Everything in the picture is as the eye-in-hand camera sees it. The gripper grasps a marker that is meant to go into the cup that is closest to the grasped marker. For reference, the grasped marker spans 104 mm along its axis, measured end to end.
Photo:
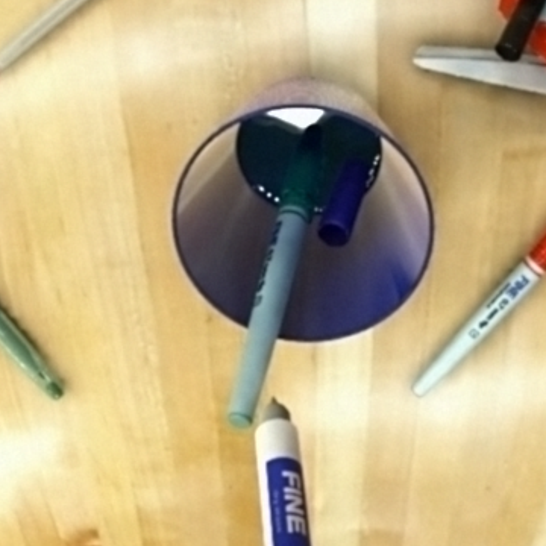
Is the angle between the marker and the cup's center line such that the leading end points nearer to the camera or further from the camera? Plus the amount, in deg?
nearer, 7 deg
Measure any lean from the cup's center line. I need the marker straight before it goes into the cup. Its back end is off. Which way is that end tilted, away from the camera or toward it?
Away from the camera.
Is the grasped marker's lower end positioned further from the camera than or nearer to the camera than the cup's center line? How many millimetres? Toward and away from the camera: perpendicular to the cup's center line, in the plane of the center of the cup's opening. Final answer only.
further, 32.8 mm
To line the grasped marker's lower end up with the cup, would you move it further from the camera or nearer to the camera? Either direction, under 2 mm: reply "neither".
nearer
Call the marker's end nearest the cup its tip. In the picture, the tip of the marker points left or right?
left
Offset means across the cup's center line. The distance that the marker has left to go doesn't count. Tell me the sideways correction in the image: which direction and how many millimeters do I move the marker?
Right, 3.4 mm
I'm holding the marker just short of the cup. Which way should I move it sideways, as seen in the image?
Right.
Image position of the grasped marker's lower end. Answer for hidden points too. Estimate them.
(273, 397)
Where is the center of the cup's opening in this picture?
(302, 231)
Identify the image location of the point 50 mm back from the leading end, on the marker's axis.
(286, 537)
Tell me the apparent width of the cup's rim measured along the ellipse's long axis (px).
254 px
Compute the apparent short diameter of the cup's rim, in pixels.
227 px
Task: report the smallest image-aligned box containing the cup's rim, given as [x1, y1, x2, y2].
[176, 110, 430, 338]
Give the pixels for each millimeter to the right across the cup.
3.3
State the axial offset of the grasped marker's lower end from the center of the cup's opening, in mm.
44.7 mm
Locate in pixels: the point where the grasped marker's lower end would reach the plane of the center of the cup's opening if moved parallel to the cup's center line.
(282, 320)
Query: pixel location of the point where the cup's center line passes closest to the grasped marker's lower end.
(296, 296)
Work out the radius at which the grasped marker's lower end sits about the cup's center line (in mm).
32.9 mm
